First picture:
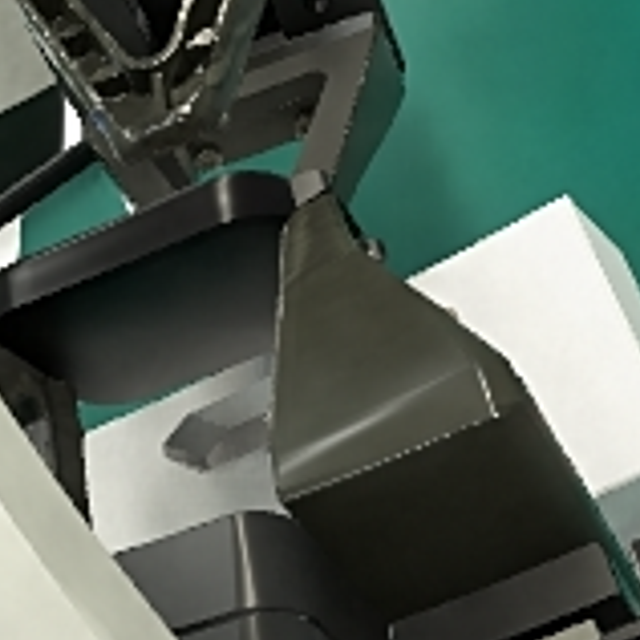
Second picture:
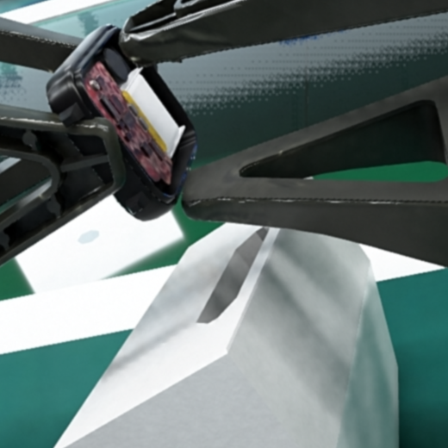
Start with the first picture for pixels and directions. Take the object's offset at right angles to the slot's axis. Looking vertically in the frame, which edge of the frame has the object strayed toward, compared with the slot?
The top edge

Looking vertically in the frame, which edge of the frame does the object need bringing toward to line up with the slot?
The bottom edge

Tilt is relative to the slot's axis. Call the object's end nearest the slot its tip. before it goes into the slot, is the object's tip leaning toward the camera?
no

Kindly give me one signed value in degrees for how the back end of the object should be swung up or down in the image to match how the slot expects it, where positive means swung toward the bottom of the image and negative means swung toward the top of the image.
+8°
